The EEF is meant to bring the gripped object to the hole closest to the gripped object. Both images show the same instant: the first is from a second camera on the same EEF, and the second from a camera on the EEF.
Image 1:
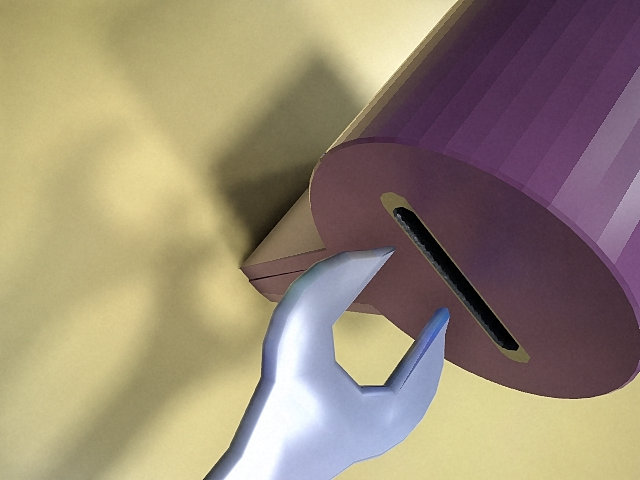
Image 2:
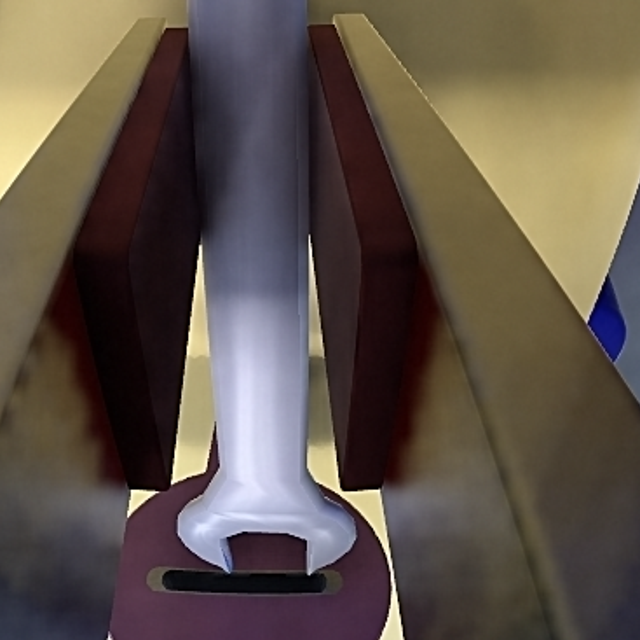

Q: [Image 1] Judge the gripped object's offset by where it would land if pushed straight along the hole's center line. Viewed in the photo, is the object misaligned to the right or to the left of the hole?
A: Left
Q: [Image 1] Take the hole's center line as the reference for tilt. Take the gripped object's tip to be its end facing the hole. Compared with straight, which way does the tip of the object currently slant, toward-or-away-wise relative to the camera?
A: Toward the camera
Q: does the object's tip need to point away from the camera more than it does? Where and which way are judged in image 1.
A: yes
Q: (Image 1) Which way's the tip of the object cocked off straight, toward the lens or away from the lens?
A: Toward
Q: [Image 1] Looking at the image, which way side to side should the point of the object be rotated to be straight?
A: Left
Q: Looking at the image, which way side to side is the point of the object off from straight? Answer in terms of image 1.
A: Right
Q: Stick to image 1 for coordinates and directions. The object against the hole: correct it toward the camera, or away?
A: away
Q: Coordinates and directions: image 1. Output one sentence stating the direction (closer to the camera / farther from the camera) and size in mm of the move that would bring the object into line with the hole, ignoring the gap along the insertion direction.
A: Move it 0.9 mm farther from the camera.
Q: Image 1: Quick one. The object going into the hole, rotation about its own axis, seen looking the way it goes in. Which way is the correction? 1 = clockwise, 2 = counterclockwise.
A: 2
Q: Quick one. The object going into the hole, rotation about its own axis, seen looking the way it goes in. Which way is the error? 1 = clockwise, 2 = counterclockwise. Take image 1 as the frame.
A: 1
